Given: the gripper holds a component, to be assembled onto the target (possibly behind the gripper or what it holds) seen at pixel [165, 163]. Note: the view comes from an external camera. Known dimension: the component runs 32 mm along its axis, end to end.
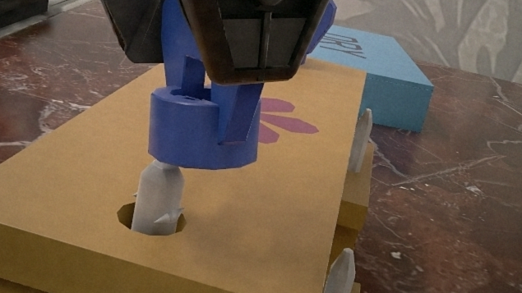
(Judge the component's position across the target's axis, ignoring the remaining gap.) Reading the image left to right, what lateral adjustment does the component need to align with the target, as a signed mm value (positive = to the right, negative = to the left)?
-7.2 mm

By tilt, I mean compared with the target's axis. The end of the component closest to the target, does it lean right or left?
It leans right.

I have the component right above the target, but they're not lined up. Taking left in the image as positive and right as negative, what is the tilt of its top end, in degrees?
7°

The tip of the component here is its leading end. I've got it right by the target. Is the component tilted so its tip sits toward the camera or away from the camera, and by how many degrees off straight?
Tip toward the camera, 7°

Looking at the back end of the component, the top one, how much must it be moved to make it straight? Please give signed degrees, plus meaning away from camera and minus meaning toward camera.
-7°

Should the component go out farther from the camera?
Yes

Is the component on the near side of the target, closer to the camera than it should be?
Yes

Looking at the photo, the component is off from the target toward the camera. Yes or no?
Yes
